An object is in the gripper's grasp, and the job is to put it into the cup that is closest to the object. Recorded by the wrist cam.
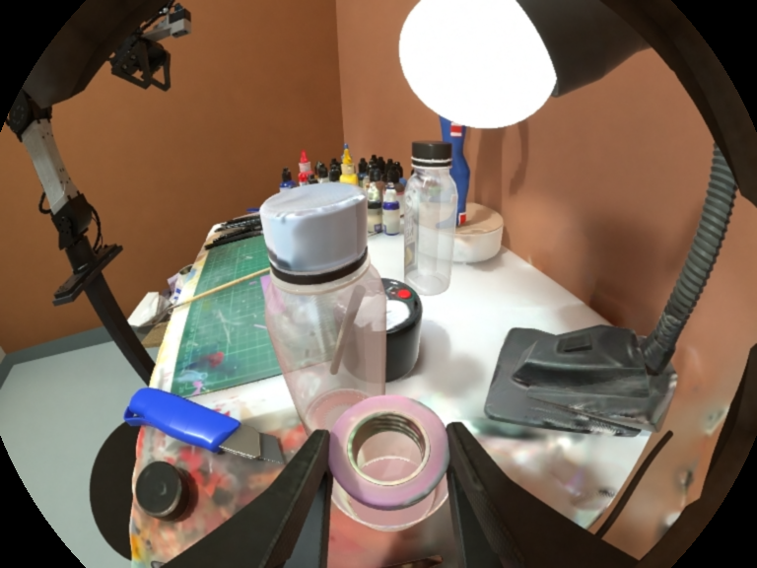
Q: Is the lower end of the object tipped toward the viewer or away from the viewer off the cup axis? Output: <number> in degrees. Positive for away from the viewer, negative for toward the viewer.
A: 5
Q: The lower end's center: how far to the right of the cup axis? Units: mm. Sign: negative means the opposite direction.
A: 0
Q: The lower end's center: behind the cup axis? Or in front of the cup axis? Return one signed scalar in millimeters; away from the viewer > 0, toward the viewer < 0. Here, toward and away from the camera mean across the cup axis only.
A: 0
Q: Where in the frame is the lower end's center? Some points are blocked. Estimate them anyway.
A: (389, 459)
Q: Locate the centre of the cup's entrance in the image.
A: (389, 464)
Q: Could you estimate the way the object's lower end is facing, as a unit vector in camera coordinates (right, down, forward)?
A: [0.04, 0.78, 0.62]
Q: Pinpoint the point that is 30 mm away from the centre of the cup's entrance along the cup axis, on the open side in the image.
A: (388, 435)
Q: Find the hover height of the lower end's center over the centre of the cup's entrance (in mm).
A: 6
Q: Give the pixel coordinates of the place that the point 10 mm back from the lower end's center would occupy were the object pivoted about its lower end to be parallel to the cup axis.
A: (389, 450)
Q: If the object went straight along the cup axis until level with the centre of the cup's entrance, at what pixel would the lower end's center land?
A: (389, 464)
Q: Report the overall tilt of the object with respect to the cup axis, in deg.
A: 5
